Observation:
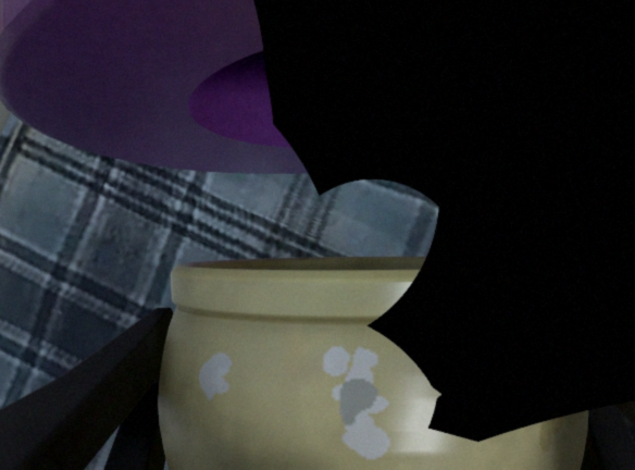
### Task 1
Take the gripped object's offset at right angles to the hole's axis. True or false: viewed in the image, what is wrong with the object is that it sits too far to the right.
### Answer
False
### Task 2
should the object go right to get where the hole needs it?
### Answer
yes
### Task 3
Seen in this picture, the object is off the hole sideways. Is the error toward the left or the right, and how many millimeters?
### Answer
Toward the left, 5 mm
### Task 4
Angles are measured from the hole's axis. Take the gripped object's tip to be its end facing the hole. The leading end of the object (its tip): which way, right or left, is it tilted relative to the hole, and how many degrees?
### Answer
Right, 5°
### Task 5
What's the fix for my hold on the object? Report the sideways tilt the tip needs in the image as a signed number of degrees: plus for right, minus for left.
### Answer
-5°
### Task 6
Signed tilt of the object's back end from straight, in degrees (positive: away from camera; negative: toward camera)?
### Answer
+5°
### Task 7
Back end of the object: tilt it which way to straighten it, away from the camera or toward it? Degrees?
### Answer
Toward the camera, 5°
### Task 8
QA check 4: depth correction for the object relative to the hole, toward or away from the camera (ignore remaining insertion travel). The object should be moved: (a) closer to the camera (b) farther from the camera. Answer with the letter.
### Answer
b
